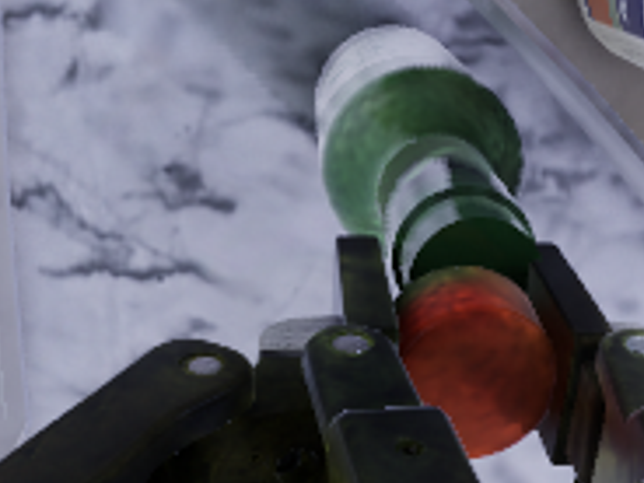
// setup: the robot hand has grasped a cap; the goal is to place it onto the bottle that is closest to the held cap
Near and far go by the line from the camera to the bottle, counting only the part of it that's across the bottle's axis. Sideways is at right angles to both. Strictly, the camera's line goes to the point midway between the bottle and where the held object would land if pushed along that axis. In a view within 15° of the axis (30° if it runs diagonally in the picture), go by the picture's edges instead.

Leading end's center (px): (457, 340)

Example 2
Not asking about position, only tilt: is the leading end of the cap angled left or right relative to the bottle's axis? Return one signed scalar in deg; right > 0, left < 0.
-0.1

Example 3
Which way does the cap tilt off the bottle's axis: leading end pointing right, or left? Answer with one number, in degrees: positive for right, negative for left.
-0.1
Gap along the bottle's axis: 6 mm
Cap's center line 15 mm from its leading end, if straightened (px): (471, 381)
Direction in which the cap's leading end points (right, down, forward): [-0.01, -0.40, 0.92]
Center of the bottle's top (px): (477, 284)

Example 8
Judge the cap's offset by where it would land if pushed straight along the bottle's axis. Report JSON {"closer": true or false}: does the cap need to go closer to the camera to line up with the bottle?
{"closer": true}
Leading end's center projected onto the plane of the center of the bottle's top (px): (452, 326)

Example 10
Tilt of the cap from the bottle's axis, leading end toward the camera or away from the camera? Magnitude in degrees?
Toward, 5.2 degrees

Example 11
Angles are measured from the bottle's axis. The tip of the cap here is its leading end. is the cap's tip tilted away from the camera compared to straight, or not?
no
